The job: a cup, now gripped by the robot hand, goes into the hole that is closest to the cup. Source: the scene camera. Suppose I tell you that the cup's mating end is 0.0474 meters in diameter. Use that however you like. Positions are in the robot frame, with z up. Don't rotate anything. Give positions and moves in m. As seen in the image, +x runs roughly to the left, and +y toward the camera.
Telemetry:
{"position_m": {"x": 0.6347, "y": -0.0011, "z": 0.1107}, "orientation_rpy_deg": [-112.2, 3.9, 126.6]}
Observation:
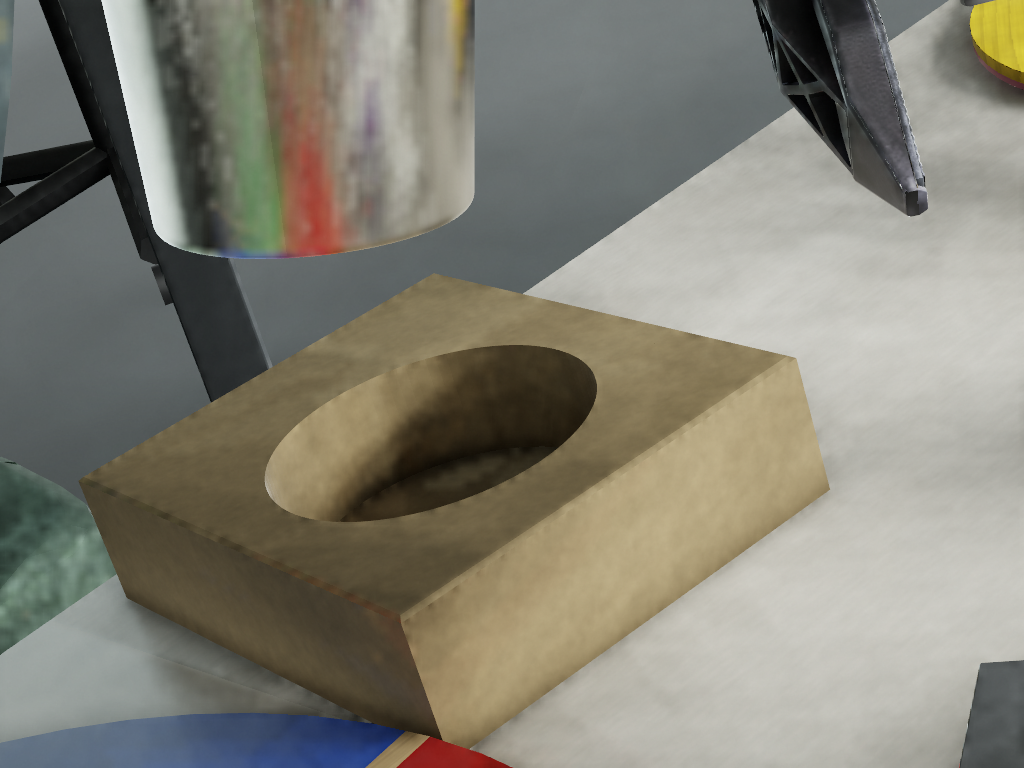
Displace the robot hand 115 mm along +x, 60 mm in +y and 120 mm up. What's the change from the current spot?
{"x": 0.1150, "y": 0.0600, "z": 0.1200}
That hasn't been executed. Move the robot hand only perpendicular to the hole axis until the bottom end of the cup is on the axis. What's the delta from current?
{"x": -0.0052, "y": -0.0047, "z": 0.0000}
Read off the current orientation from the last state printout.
[-112.2, 3.9, 126.6]
